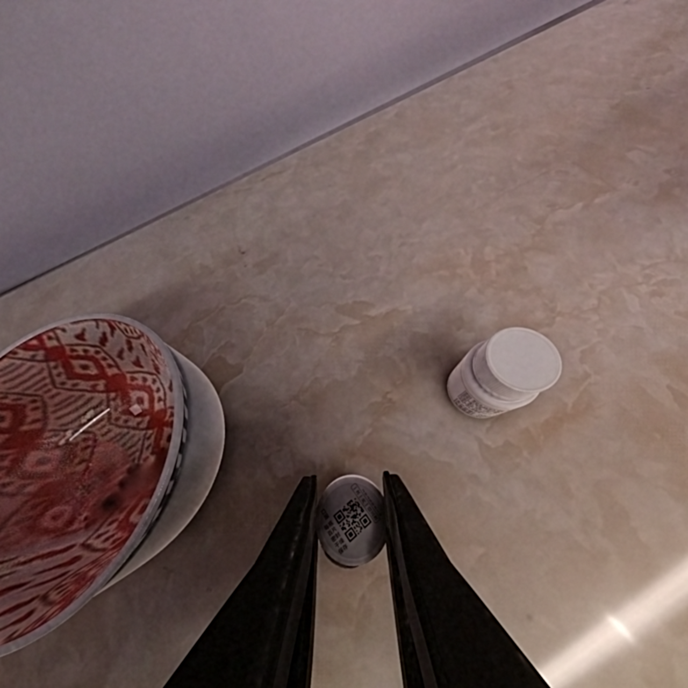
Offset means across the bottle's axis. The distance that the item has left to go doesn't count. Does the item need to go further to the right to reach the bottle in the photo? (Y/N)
N
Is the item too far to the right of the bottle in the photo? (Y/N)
Y
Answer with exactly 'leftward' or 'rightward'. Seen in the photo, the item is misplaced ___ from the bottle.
rightward
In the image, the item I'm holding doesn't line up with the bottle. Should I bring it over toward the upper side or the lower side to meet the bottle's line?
lower
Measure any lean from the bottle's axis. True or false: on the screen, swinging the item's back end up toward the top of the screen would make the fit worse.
True
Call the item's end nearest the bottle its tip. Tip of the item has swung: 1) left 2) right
1
